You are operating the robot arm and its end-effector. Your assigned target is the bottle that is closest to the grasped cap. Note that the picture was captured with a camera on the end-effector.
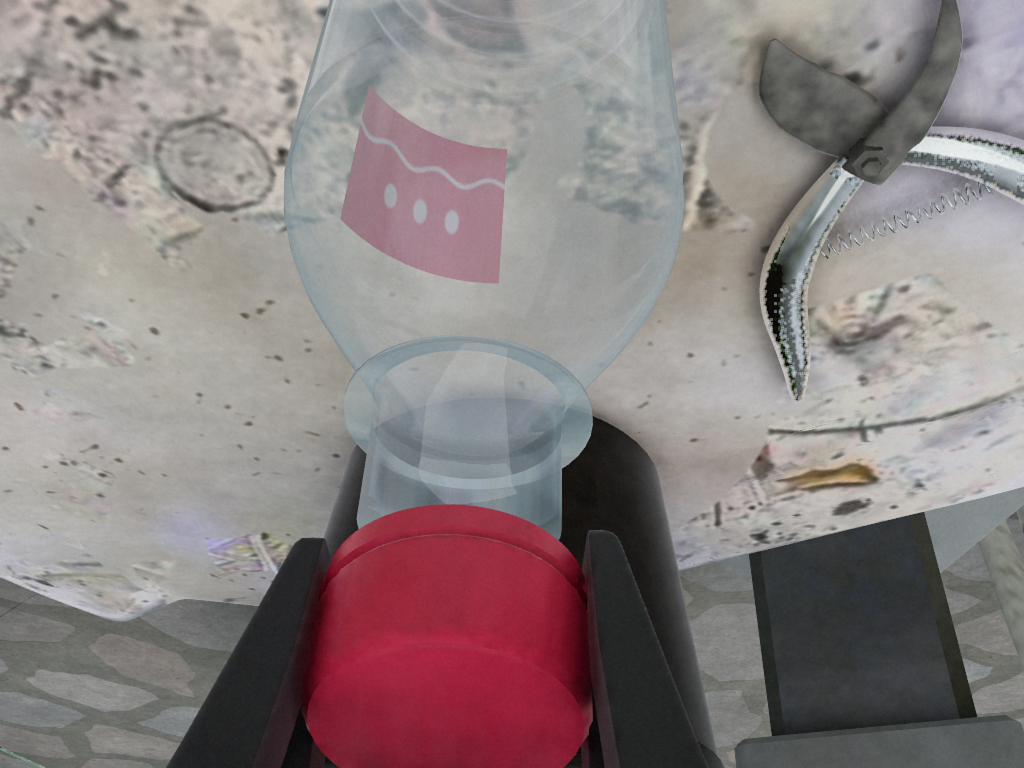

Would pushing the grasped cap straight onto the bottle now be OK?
Not yet. Swing the grasped cap's back end 14° to the far side, pivoting on its leading end. Move the grasped cap 4 mm to the near side. Then slide it straight on.
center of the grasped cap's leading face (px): [456, 597]
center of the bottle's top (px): [459, 528]
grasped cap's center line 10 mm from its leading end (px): [450, 667]
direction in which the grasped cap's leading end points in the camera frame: [0.02, -0.62, 0.79]
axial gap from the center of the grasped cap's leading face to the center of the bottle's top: 7 mm
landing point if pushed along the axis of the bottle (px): [460, 544]
